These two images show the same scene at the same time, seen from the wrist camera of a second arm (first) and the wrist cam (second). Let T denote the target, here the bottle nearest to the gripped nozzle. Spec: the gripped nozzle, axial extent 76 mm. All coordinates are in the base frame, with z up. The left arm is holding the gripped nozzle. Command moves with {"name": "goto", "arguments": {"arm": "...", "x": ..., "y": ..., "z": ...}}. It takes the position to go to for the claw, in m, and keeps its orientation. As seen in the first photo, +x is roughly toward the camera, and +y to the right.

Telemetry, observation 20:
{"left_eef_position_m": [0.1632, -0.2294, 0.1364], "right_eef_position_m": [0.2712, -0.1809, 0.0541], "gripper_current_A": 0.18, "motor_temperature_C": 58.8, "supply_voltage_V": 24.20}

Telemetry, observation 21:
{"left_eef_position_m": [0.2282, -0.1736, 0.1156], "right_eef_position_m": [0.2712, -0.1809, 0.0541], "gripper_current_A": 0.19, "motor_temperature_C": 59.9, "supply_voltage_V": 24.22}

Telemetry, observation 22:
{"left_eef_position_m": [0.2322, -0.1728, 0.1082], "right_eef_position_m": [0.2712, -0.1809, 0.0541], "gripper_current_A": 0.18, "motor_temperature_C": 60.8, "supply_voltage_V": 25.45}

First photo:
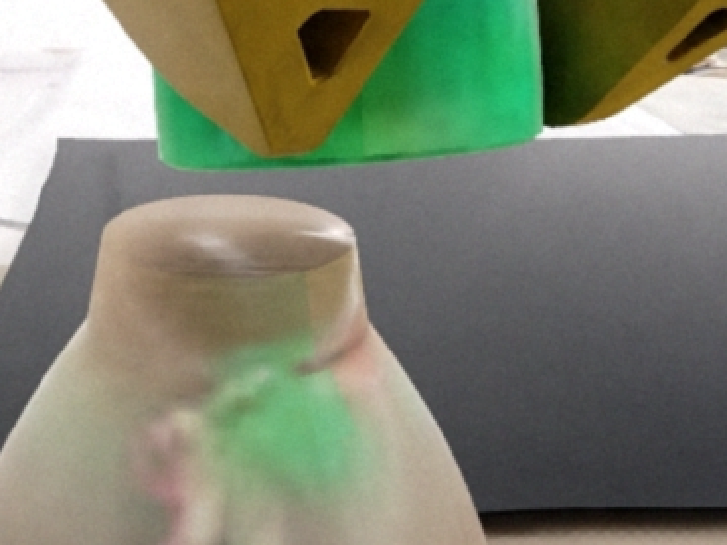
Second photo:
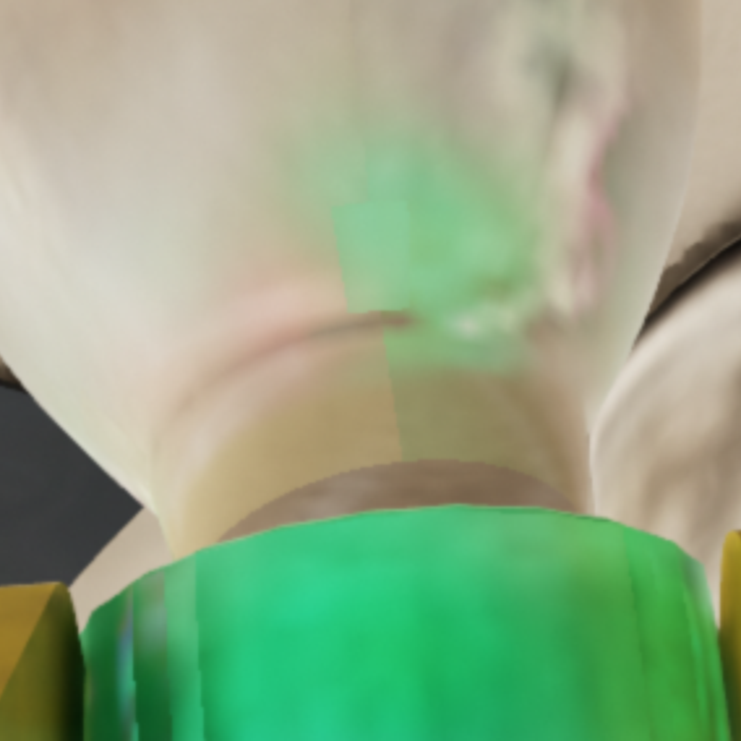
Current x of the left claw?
0.2322 m

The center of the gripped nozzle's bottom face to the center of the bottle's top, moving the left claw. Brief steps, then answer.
Now at [0.2322, -0.1728, 0.1082]
Move by [-0.0104, -0.0103, -0.0109]
x: 0.2322 - 0.0104 = 0.2218
y: -0.1728 - 0.0103 = -0.1831
z: 0.1082 - 0.0109 = 0.0973
Answer: {"name": "goto", "arguments": {"arm": "left", "x": 0.2218, "y": -0.1831, "z": 0.0973}}

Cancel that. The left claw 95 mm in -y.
{"name": "goto", "arguments": {"arm": "left", "x": 0.2322, "y": -0.2678, "z": 0.1082}}
